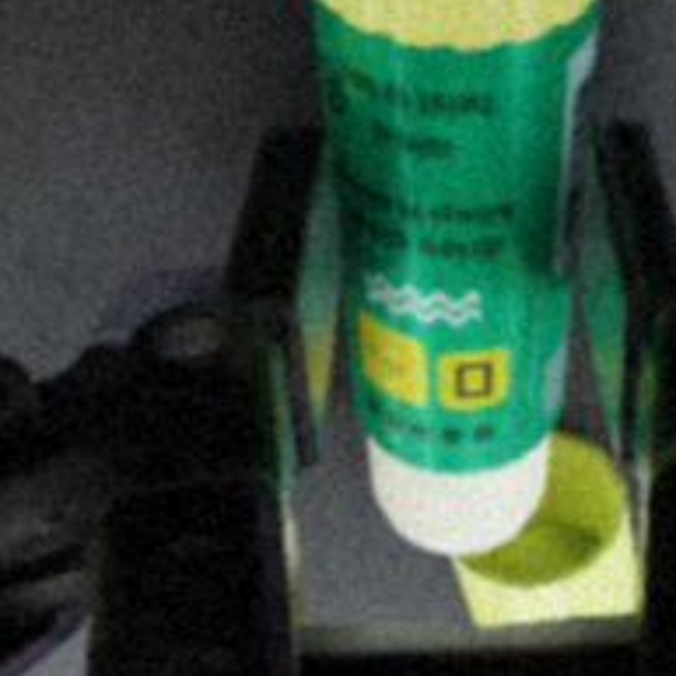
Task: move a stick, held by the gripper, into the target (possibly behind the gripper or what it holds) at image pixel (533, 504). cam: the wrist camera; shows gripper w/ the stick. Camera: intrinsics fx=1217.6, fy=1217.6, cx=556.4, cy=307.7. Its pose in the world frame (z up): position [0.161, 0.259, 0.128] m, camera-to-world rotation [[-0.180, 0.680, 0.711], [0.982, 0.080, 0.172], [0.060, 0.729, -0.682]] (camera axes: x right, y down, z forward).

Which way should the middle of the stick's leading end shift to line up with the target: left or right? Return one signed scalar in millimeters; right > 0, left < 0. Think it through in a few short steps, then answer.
Leading end at [459, 489], target at [533, 504]
Gap along the axis ≈ 8.6 mm
Pushed straight in, it lands at [469, 518]
Its miss has a component of 65.7 px left
Scale that way ≈ 6.14 px/mm
Offset = 65.7 / 6.14 = 10.7 mm
Final answer: 10.7
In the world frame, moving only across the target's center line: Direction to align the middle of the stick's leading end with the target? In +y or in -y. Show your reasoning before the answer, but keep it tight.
Move right ≈ 10.7 mm, along [-0.29, 0.94, -0.20]
Move away from the camera ≈ -0.8 mm, along [0.06, -0.19, -0.98]
y: 10.7 × 0.94 + -0.8 × -0.19 = 10.2 mm
Final answer: +y
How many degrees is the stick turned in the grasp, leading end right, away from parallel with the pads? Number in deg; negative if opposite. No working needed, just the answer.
-1
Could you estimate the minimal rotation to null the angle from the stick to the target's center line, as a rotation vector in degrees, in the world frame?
[0, 0, 10]
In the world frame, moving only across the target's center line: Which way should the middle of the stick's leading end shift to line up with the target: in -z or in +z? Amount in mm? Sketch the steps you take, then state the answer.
Move right ≈ 10.7 mm, along [-0.29, 0.94, -0.20]
Move away from the camera ≈ -0.8 mm, along [0.06, -0.19, -0.98]
z: 10.7 × -0.2 + -0.8 × -0.98 = -1.4 mm
Final answer: -z, 1.4 mm
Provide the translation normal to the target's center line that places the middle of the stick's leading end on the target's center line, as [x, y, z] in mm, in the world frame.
[-3.2, 10.2, -1.3]
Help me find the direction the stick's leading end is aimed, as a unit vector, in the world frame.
[0.99, 0.13, 0.00]
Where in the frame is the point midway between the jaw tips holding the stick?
[459, 195]
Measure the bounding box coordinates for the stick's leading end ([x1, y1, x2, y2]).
[380, 426, 537, 557]
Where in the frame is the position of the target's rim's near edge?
[554, 575]
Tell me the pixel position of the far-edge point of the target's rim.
[513, 439]
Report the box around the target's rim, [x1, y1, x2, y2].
[451, 436, 616, 578]
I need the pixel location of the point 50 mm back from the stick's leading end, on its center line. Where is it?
[458, 265]
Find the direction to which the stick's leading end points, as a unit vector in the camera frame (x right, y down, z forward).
[-0.06, 0.68, 0.73]
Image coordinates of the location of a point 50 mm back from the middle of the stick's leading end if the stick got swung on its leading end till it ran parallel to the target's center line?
[390, 268]
